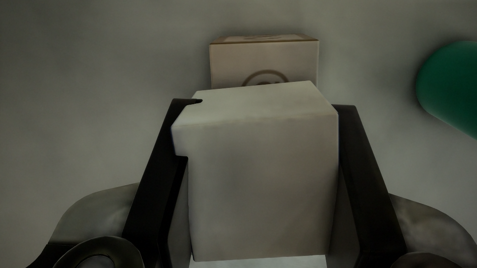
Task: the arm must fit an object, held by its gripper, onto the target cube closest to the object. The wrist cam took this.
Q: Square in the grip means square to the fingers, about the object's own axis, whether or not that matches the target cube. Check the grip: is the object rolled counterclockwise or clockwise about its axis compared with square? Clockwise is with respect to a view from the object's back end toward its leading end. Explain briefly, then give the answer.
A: Across its leading end, its midline runs from (203, 143) to (313, 134)
Square in the fingers, that would run from (202, 137) to (312, 141)
So it's rolled about 7° counterclockwise
Final answer: Counterclockwise

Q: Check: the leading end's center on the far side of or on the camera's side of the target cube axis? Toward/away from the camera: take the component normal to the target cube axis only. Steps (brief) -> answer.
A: Leading end at (257, 139), target cube at (264, 95)
Gap along the axis ≈ 8.3 mm
Pushed straight on, it lands at (257, 129)
Its miss has a component of 33.1 px away from the camera
Scale that way ≈ 3.31 px/mm
Offset = 33.1 / 3.31 = 10.0 mm
Final answer: Far side

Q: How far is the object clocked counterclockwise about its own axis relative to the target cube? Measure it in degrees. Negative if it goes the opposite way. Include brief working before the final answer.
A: Across its leading end, its midline runs from (203, 143) to (313, 134)
Matched to the target cube, that would run from (202, 140) to (313, 138)
So it's rolled about 4° counterclockwise
Final answer: 4

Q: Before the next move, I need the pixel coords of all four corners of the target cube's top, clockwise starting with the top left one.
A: (207, 42), (320, 38), (316, 144), (214, 146)

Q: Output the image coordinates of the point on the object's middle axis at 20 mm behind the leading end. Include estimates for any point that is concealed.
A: (258, 171)

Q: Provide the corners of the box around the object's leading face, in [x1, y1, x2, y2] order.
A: [195, 79, 314, 192]

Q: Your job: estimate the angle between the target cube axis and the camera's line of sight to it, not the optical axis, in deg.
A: 13

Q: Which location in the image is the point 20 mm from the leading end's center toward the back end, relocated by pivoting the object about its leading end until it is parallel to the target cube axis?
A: (258, 171)

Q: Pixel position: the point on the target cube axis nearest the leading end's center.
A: (265, 103)
